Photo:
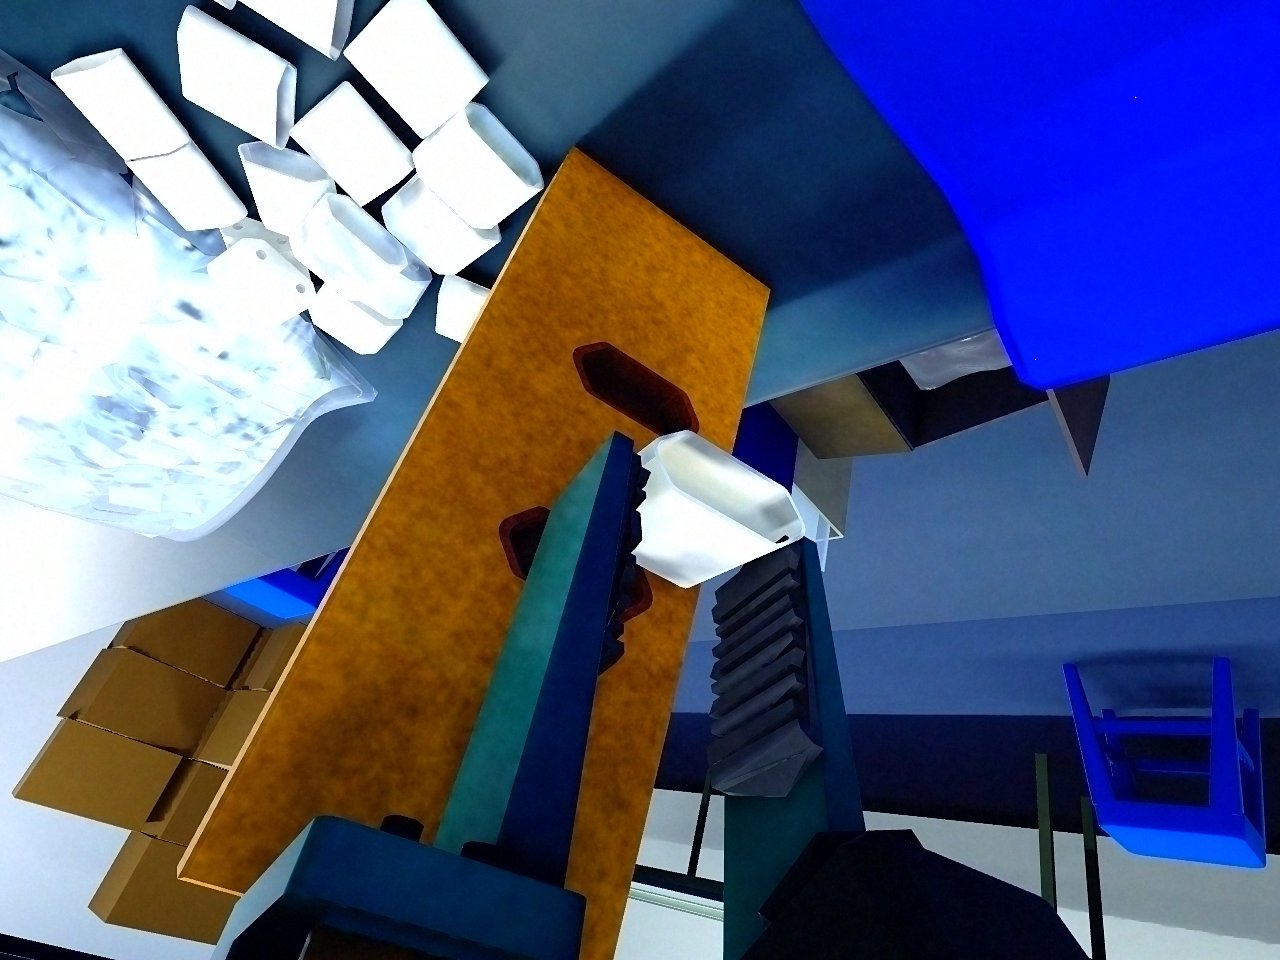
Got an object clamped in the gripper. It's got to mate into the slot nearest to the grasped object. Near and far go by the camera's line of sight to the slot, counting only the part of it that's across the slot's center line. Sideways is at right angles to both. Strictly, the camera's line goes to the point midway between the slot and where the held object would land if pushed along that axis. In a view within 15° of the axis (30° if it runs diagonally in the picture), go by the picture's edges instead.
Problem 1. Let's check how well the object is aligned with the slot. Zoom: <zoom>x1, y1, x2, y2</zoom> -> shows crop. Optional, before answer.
<zoom>390, 360, 790, 760</zoom>
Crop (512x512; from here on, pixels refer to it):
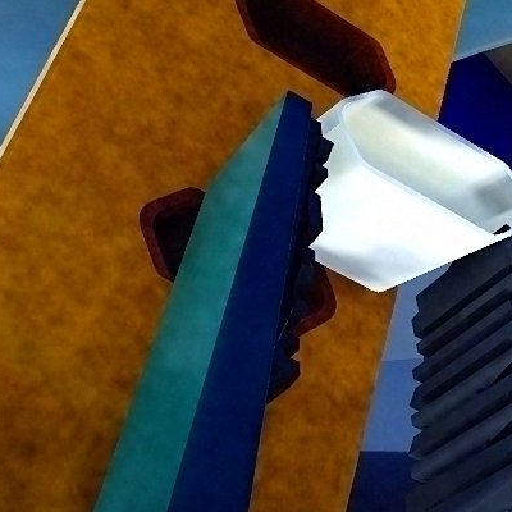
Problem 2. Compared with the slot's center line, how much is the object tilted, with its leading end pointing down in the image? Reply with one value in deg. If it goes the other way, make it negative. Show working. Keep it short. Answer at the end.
Leading end at (328, 229)
30 mm back along its center line: (433, 168)
If it were straight, that would be at (435, 170)
The difference has a component of 2.7 px up in the image
At about 6.92 px/mm, that's 2.7 / 6.92 = 0.4 mm
Its rear end leans asin(0.4 / 30) = 1° that way, so its leading end points down in the image
Answer: 1
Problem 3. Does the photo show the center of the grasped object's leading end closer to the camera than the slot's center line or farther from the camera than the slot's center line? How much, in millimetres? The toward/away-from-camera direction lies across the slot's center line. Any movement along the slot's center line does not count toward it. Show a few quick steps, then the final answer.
Leading end at (328, 229), slot at (242, 262)
Gap along the axis ≈ 29.7 mm
Pushed straight in, it lands at (249, 273)
Its miss has a component of 1.7 px farther from the camera
Scale that way ≈ 4.42 px/mm
Offset = 1.7 / 4.42 = 0.4 mm
Answer: 0.4 mm farther
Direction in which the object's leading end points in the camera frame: [-0.50, 0.36, 0.78]
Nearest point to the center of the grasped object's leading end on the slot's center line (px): (319, 218)
